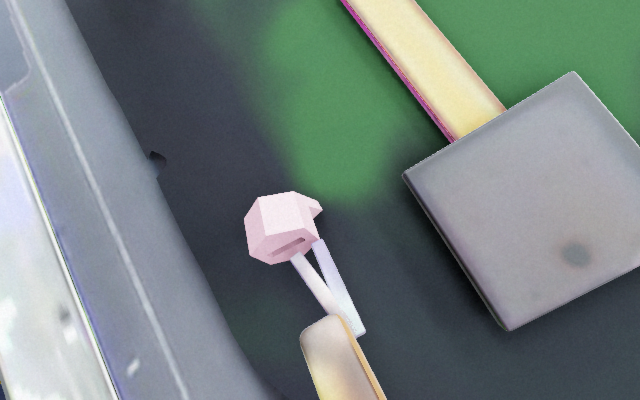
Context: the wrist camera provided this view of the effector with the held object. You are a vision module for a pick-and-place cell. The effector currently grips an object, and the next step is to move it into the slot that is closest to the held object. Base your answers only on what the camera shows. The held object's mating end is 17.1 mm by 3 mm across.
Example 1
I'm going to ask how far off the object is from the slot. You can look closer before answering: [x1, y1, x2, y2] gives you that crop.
[220, 170, 420, 370]
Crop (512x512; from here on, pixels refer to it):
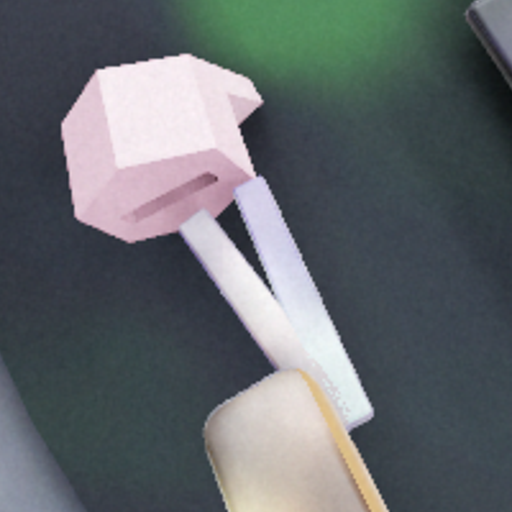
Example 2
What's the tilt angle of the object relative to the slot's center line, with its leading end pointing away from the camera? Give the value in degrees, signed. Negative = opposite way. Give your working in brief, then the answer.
If it were straight, the object would be seen about 64° from end-on
It's seen about 55° from end-on
Its back end leans 64 - 55 = 9° towards the camera, so its leading end points away from the camera
Final answer: 9
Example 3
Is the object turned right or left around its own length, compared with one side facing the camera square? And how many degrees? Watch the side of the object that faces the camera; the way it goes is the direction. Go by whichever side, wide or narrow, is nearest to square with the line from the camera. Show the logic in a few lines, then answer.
Across its leading end, its midline runs from (176, 223) to (262, 175)
Square to the camera, that would run from (175, 222) to (263, 177)
So it's rolled about 3° left
Final answer: 3 deg left
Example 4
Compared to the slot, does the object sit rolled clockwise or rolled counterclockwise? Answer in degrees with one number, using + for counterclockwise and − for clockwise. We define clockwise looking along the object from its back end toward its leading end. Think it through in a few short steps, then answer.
Across its leading end, its midline runs from (176, 223) to (262, 175)
Matched to the slot, that would run from (181, 227) to (259, 171)
So it's rolled about 11° clockwise
Final answer: -11
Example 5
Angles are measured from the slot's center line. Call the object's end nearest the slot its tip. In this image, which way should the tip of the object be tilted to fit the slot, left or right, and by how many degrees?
Right, 7 degrees
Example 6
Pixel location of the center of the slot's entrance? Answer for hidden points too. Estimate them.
(169, 198)
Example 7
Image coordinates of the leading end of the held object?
(219, 199)
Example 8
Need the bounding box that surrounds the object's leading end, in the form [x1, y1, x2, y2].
[173, 171, 264, 227]
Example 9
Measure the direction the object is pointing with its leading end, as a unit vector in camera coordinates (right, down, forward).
[-0.40, -0.61, 0.68]
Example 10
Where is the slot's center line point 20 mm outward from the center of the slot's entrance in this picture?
(197, 308)
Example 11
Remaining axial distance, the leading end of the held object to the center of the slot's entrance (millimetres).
3.3 mm
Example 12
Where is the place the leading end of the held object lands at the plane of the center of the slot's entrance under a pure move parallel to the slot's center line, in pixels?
(215, 183)
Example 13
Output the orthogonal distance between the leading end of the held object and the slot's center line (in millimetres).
8.4
